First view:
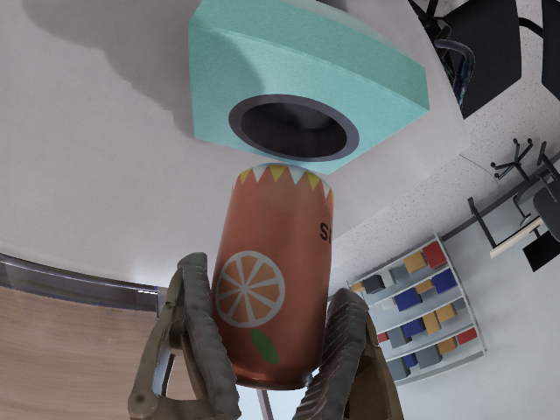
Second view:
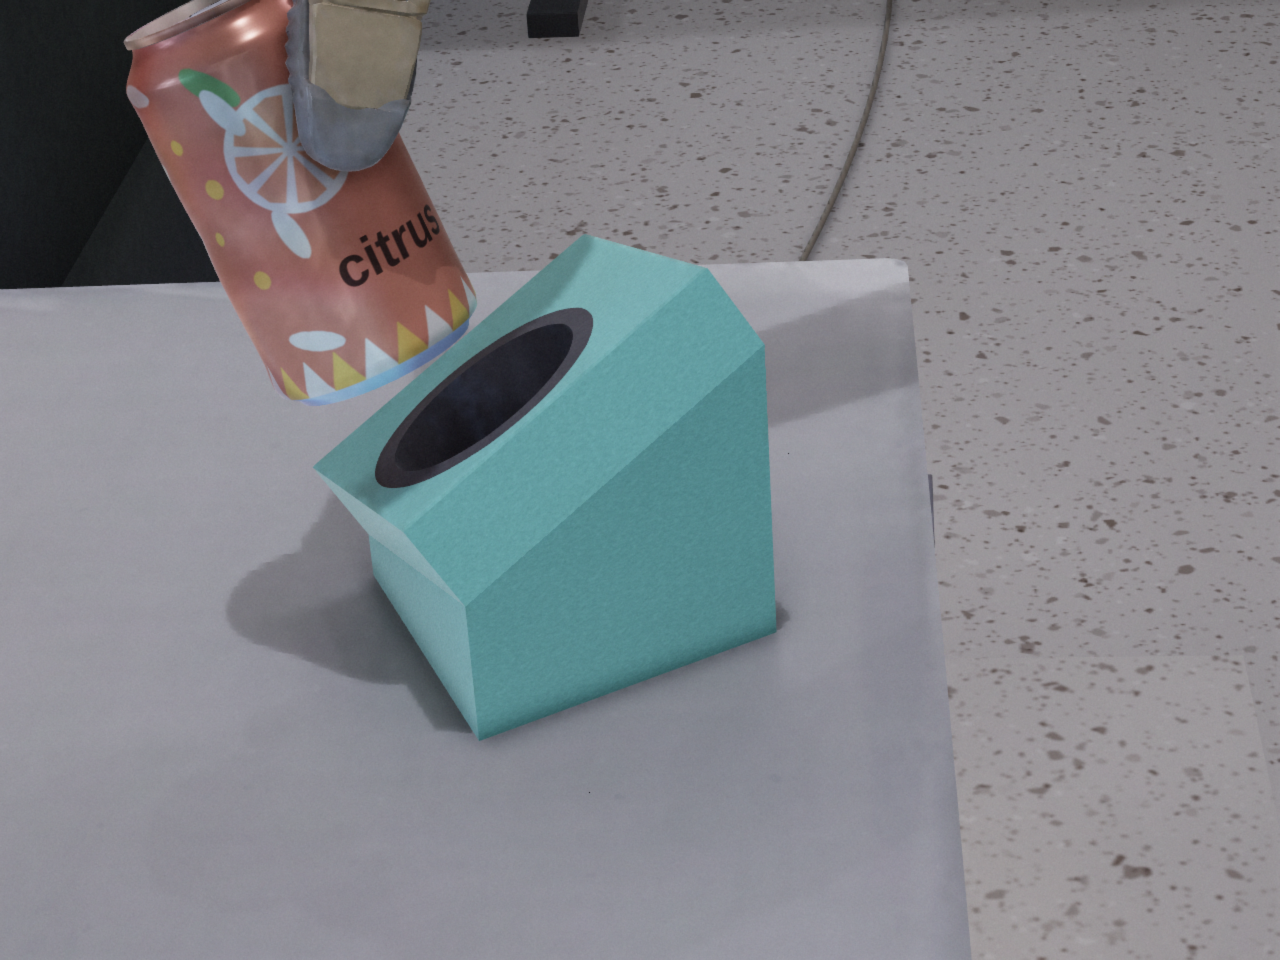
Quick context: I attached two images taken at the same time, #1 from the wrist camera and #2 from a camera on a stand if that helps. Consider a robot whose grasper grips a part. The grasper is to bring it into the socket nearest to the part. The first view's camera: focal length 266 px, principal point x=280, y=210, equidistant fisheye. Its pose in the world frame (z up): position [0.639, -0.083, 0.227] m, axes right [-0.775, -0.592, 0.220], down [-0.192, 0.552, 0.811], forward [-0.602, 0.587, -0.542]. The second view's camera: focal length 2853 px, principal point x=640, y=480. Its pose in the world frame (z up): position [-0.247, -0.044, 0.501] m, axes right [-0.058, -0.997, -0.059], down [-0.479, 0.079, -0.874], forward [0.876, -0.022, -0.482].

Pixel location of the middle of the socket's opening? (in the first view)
x=292, y=134
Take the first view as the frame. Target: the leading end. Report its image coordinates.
x=283, y=185
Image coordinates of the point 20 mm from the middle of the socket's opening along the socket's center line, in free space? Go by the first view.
x=287, y=162
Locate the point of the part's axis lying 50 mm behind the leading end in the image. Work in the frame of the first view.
x=273, y=259
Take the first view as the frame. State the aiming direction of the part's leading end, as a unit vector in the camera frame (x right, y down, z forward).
[0.13, -0.90, 0.41]
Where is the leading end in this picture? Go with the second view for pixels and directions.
x=386, y=364
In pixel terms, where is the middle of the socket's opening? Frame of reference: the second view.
x=483, y=396
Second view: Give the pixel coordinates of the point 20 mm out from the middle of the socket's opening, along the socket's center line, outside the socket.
x=444, y=347
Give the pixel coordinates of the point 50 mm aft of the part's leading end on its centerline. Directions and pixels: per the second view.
x=314, y=217
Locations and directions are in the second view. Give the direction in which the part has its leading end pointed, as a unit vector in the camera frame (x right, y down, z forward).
[0.40, 0.86, 0.31]
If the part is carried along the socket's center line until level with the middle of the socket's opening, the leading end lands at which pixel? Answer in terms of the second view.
x=444, y=435
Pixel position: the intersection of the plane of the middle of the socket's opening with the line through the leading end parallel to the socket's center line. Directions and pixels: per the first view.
x=291, y=146
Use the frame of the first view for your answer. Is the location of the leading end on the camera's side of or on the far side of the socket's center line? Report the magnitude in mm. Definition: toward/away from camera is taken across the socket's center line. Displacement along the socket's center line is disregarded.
far side, 18.2 mm
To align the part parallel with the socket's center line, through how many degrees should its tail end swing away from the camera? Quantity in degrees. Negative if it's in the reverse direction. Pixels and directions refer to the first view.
+12
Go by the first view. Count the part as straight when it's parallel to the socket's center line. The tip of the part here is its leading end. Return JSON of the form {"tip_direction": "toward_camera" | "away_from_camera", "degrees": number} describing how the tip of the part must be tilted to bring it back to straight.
{"tip_direction": "toward_camera", "degrees": 12}
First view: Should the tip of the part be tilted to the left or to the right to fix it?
The tip should be tilted to the right.
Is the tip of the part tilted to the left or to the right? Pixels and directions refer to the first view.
The tip is tilted to the left.
